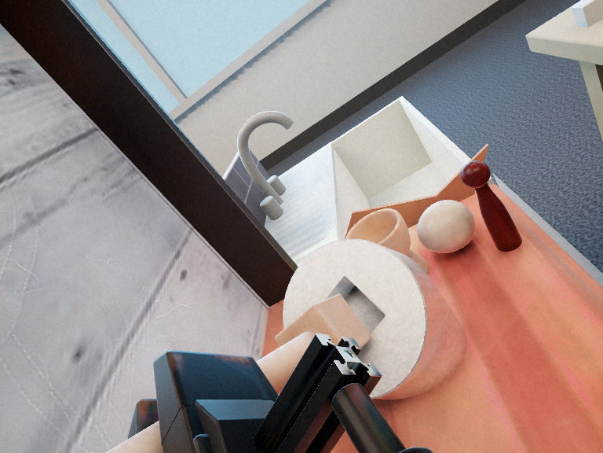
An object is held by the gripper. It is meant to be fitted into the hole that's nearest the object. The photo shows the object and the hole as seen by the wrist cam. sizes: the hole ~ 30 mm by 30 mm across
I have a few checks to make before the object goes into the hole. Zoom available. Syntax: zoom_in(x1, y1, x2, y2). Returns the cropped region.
zoom_in(210, 200, 430, 420)
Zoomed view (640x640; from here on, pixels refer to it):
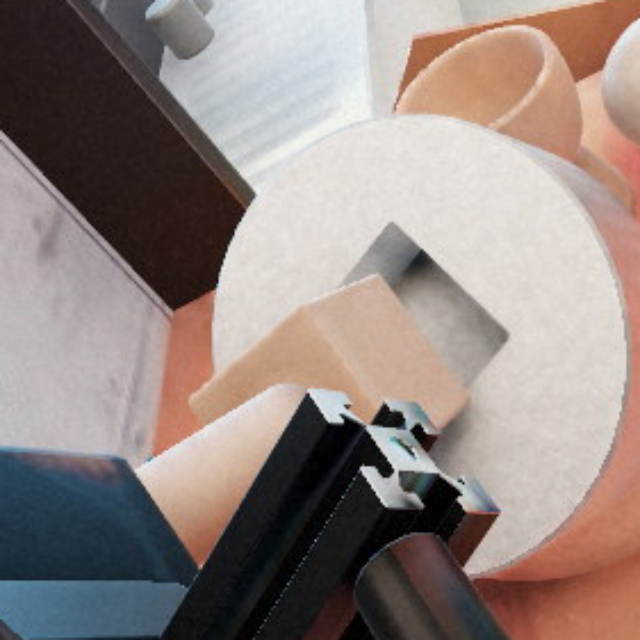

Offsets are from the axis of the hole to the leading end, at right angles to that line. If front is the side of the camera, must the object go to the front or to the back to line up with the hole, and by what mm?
To the front, 3.7 mm.

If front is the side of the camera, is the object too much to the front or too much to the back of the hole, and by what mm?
Too much to the back, 3.7 mm.

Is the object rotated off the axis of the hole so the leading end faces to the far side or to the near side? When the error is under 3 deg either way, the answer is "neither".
far side

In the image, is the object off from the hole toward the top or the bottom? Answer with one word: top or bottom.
bottom

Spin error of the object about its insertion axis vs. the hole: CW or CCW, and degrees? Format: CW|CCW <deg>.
CW 13

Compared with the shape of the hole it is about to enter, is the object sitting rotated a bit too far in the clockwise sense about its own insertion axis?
Yes

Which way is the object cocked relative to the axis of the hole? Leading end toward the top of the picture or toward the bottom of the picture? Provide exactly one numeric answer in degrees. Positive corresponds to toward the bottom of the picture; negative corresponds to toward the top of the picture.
-10

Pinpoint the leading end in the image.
[370, 376]

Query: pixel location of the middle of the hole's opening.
[398, 338]

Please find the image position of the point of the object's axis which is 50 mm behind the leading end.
[238, 463]

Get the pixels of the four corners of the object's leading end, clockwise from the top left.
[275, 355], [379, 270], [474, 399], [362, 482]

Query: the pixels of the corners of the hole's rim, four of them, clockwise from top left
[391, 219], [512, 335], [405, 463], [295, 341]

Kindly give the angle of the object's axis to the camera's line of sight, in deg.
25 deg

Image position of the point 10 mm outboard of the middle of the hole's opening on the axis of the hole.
[373, 339]

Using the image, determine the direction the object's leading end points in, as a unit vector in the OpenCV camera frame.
[0.44, 0.01, 0.90]

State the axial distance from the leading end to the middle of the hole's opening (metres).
0.0050 m

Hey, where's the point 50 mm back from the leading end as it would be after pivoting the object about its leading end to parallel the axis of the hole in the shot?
[208, 395]

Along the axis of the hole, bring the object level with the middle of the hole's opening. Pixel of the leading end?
[383, 375]
